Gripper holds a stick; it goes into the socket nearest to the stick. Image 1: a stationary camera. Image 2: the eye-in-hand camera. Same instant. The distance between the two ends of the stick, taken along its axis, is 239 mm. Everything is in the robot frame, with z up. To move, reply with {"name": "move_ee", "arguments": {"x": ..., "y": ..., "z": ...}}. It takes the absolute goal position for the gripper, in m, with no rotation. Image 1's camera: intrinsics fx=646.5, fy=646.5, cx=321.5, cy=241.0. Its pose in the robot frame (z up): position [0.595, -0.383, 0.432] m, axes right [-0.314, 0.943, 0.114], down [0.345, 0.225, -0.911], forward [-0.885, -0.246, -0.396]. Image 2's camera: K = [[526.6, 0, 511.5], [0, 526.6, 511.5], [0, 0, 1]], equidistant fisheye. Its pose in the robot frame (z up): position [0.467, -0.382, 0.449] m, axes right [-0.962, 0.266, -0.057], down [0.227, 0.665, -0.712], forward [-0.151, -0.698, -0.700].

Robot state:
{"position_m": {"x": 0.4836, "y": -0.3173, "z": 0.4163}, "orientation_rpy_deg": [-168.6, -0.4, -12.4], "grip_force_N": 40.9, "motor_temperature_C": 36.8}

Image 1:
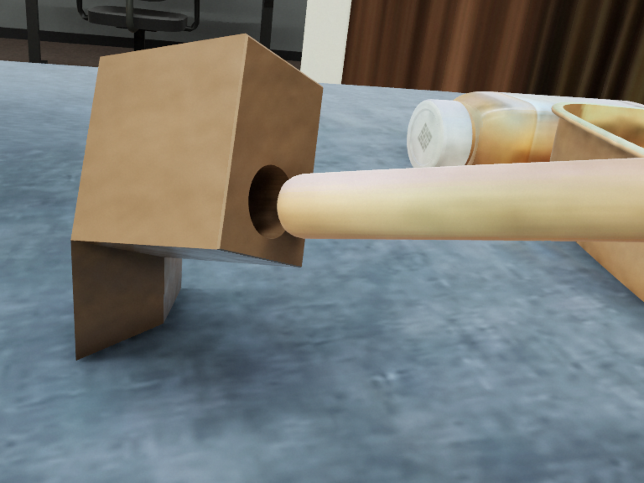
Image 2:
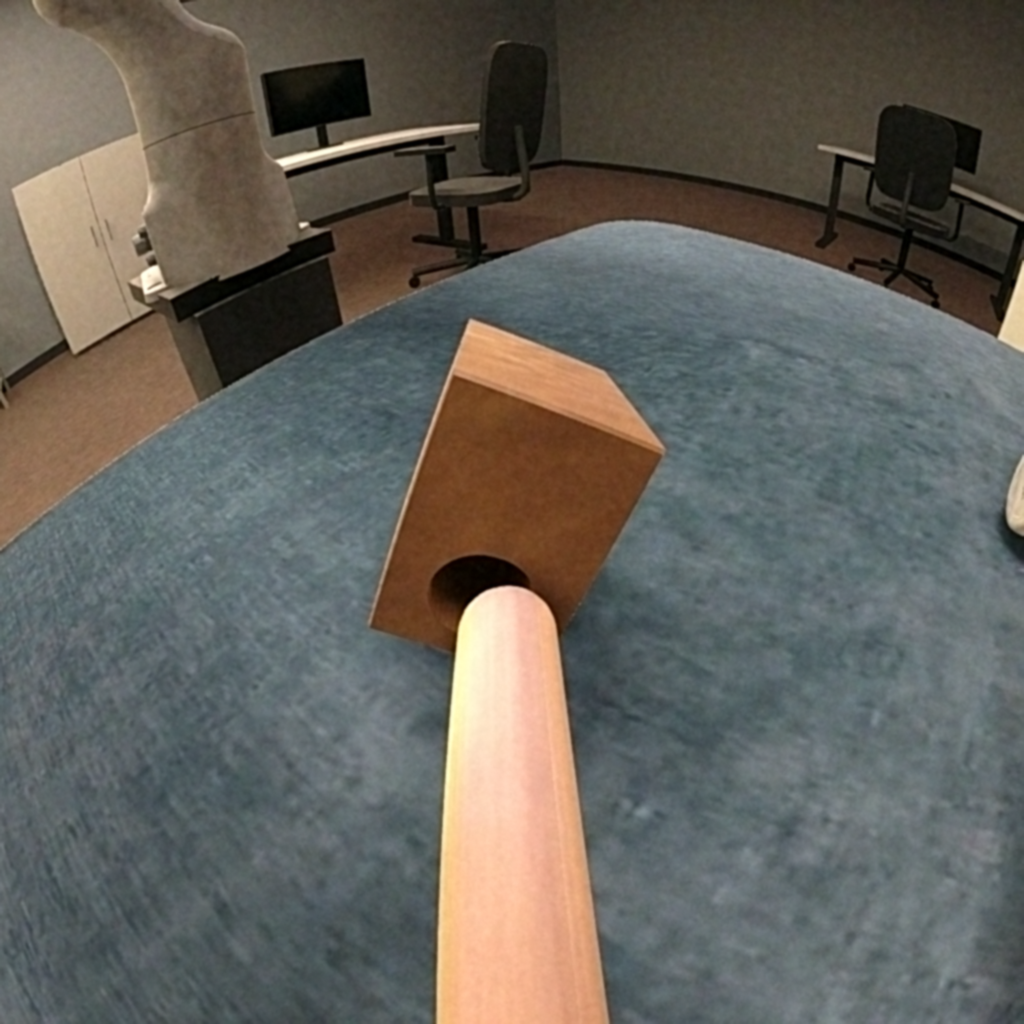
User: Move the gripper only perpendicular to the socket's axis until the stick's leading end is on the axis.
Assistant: {"name": "move_ee", "arguments": {"x": 0.4874, "y": -0.3187, "z": 0.4183}}

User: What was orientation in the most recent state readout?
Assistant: [-168.6, -0.4, -12.4]
